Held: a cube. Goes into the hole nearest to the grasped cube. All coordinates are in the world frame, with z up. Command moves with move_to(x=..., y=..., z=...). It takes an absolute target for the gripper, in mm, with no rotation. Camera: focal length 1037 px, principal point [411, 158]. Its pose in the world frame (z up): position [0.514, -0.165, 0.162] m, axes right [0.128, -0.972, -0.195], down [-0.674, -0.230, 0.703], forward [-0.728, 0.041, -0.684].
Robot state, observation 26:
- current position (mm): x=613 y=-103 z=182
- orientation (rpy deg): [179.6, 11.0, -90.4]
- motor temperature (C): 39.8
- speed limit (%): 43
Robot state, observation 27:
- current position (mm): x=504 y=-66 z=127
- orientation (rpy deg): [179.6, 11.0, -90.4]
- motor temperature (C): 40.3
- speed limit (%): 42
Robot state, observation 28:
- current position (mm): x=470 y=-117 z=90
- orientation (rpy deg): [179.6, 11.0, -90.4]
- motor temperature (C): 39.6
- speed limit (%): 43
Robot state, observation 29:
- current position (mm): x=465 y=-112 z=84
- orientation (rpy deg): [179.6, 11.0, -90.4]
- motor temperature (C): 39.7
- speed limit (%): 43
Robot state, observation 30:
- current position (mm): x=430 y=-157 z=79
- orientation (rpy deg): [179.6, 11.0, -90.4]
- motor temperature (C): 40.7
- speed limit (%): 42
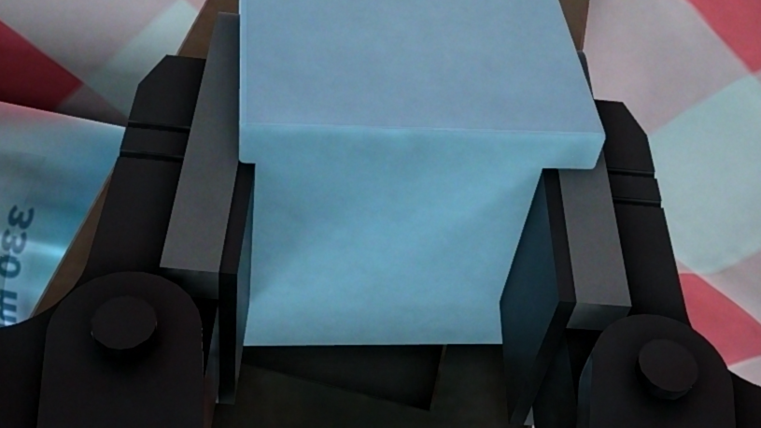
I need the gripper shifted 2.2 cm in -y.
move_to(x=430, y=-179, z=79)
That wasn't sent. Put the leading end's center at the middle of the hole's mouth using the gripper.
move_to(x=428, y=-150, z=81)
